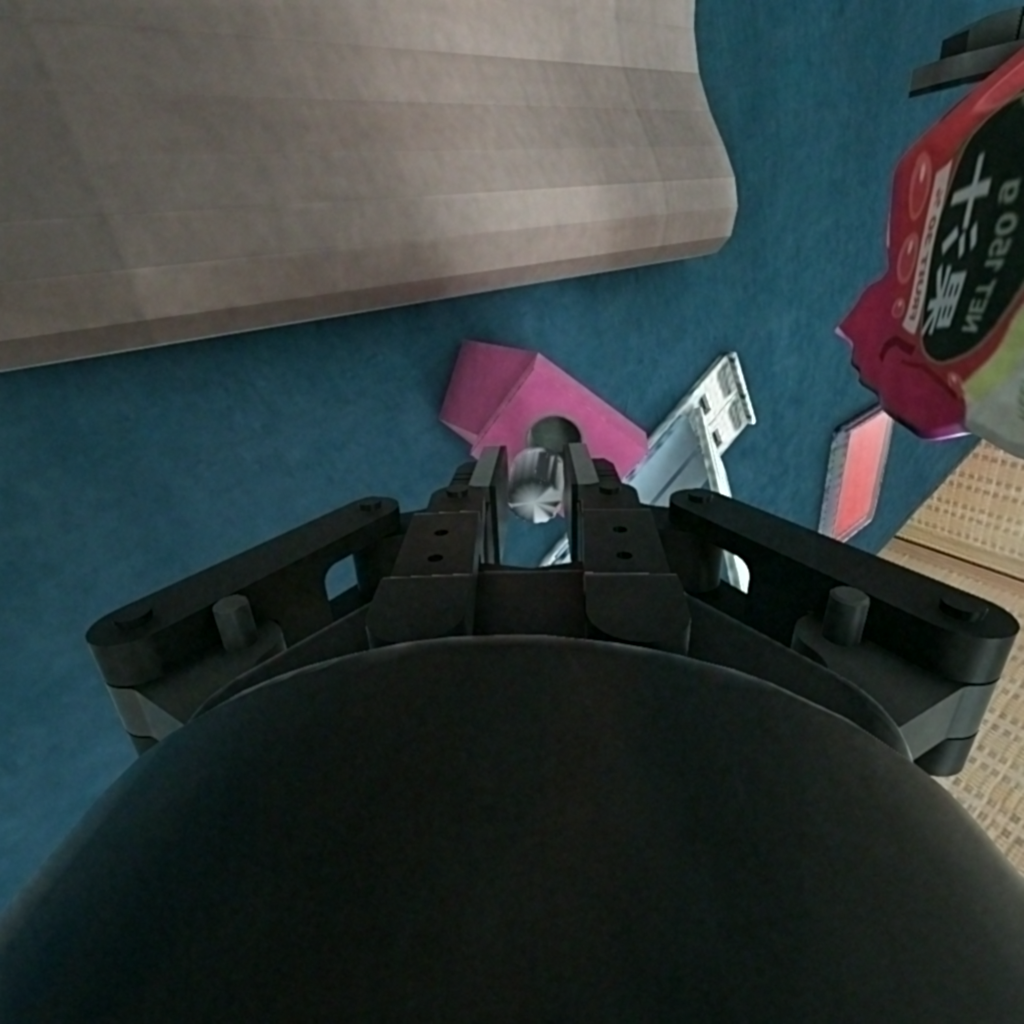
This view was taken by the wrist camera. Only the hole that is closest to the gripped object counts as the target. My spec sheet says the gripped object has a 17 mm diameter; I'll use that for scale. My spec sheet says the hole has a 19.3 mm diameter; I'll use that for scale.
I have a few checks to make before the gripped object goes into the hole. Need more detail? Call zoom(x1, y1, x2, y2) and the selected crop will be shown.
zoom(430, 360, 610, 540)
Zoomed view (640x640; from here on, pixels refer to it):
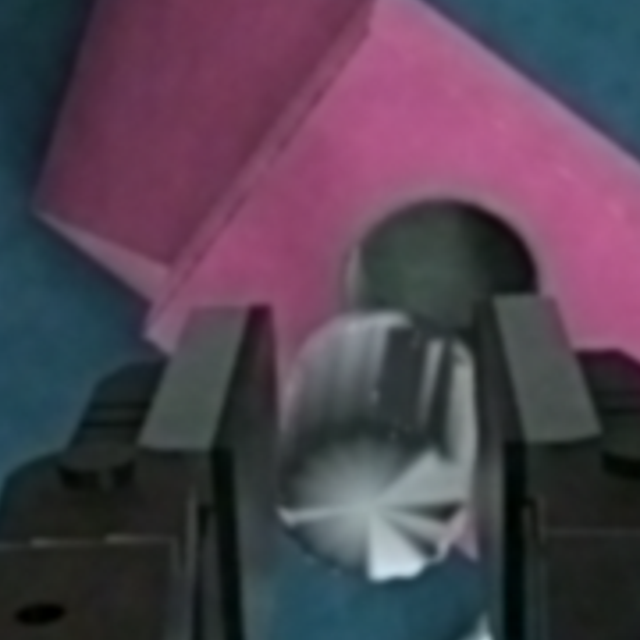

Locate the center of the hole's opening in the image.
(442, 289)

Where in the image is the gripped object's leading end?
(386, 394)

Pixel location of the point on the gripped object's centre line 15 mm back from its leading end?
(372, 486)

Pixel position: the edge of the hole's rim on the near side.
(458, 200)

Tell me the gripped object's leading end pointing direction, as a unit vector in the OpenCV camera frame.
[0.12, -0.56, 0.82]

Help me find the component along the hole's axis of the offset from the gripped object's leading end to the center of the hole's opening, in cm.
2.82 cm

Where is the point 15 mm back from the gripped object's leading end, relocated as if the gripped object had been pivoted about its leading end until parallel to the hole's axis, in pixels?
(370, 482)

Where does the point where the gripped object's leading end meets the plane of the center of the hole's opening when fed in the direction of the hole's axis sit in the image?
(412, 260)

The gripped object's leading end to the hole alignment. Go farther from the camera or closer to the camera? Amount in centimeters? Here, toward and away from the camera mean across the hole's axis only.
farther, 0.26 cm

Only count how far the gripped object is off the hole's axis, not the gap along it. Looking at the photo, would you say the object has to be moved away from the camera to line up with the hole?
Yes

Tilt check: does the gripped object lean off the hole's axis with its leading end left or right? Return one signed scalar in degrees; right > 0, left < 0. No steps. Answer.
-1

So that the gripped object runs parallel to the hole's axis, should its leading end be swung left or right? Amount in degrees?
right, 1 deg

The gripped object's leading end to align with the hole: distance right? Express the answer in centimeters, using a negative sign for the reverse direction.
+0.34

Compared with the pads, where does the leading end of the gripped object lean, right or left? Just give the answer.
right
